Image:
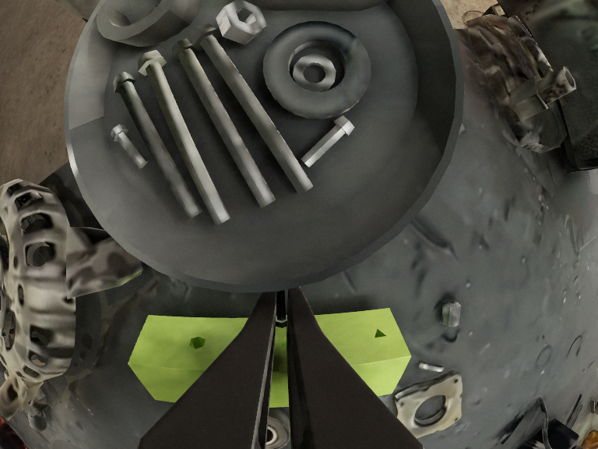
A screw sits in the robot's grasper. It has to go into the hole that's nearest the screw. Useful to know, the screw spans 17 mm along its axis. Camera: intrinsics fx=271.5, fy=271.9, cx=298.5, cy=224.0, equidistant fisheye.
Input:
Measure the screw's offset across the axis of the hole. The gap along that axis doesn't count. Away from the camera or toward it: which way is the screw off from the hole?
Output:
away
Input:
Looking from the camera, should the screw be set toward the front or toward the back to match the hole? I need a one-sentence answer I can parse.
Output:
It should be set toward the front.
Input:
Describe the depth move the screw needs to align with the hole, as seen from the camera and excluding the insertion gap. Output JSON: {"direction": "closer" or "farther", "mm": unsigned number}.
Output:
{"direction": "closer", "mm": 2}
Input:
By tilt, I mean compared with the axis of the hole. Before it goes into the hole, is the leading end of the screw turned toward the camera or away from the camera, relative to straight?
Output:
toward
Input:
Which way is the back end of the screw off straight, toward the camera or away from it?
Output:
Away from the camera, by 13°.
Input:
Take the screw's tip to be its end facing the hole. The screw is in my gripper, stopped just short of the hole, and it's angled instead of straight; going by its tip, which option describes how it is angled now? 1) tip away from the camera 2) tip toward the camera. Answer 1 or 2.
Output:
2
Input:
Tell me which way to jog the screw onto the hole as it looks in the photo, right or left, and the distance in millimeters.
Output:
Right, 3 millimeters
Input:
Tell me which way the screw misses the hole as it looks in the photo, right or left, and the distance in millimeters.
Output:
Left, 3 millimeters
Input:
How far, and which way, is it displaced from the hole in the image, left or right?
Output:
3 mm left
